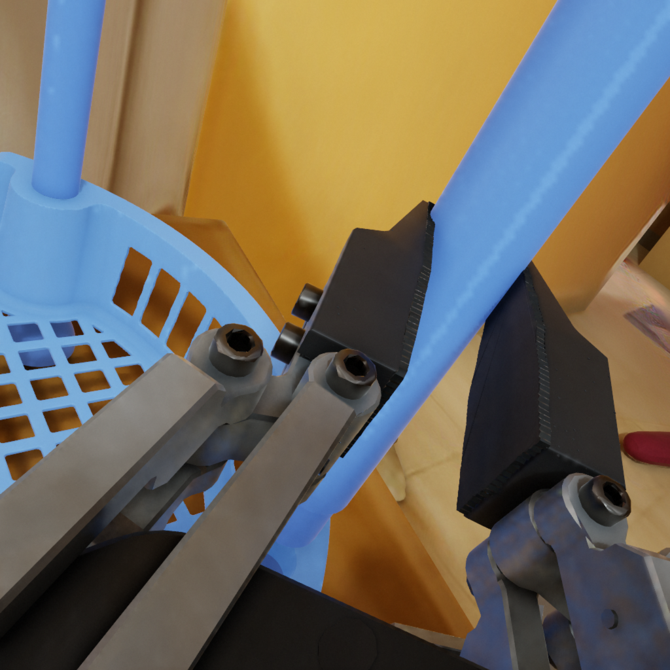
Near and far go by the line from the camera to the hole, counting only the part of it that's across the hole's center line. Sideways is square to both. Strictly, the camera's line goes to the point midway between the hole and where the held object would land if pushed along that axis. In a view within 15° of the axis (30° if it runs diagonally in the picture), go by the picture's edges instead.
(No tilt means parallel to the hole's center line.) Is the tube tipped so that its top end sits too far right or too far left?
right
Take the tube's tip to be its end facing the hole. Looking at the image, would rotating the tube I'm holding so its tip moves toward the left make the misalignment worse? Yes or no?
Yes
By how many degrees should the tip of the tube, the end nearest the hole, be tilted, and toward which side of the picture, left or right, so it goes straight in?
3° to the right
